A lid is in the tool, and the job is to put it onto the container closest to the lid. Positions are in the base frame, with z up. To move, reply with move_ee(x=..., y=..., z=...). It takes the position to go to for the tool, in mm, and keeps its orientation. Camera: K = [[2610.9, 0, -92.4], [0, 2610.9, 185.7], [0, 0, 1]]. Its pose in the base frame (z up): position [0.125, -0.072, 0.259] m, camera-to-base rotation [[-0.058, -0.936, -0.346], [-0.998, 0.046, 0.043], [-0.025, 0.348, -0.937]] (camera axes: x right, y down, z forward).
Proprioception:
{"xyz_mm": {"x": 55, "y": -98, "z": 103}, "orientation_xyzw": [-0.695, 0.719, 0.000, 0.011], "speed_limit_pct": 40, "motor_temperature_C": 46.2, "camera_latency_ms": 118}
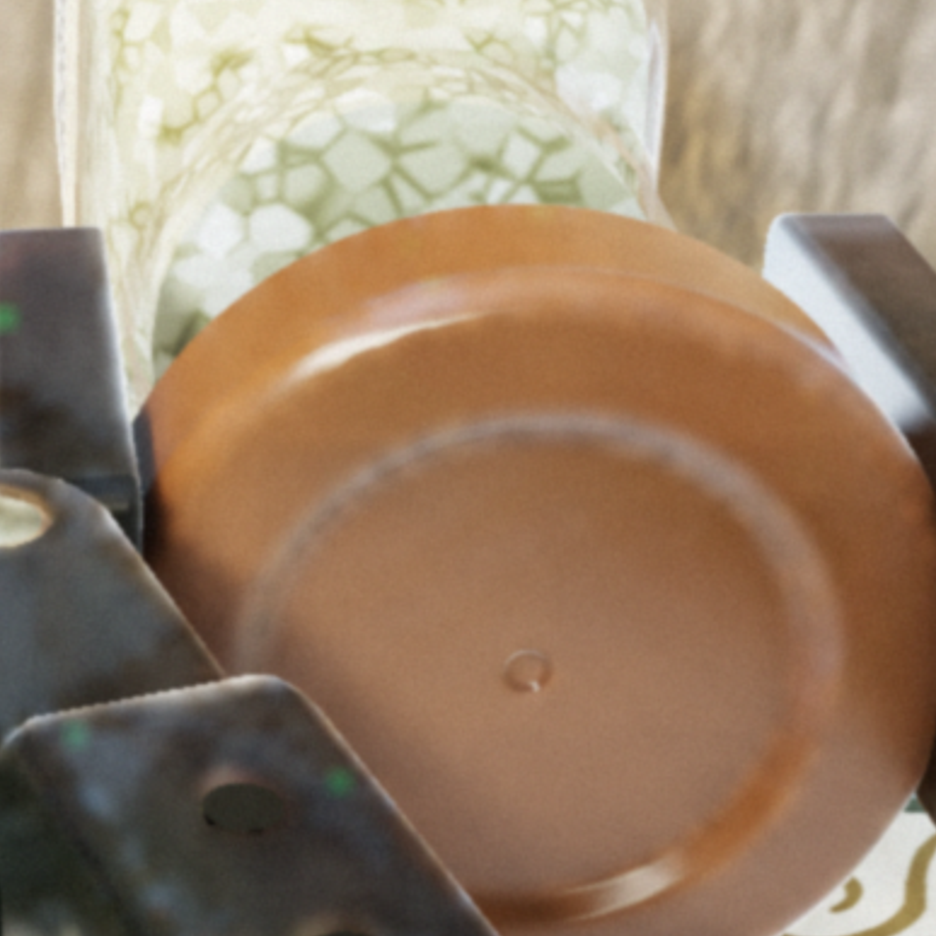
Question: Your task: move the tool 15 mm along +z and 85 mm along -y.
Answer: move_ee(x=55, y=-183, z=118)
